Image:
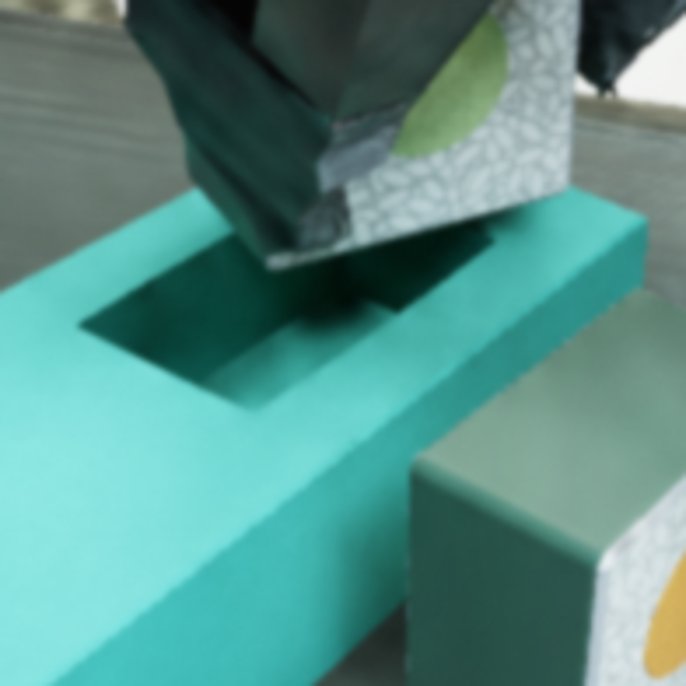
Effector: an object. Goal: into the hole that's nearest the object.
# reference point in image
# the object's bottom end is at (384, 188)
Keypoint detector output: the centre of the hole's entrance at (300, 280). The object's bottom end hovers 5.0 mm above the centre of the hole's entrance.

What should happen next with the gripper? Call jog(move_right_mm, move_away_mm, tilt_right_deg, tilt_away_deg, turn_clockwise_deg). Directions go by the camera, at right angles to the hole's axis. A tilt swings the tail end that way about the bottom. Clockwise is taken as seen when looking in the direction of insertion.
jog(-9.3, -10.8, -1, 0, -23)
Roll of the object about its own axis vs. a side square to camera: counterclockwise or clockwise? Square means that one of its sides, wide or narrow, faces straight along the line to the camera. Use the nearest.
Counterclockwise
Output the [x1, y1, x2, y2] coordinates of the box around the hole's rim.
[71, 171, 500, 415]
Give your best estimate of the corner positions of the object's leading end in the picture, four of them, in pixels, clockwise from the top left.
(185, 180), (481, 114), (571, 194), (267, 276)
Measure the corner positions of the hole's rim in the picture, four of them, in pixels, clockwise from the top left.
(71, 324), (337, 171), (500, 241), (255, 415)
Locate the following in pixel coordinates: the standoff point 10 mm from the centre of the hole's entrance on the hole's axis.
(296, 203)
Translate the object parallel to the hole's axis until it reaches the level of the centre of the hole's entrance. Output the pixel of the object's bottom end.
(385, 224)
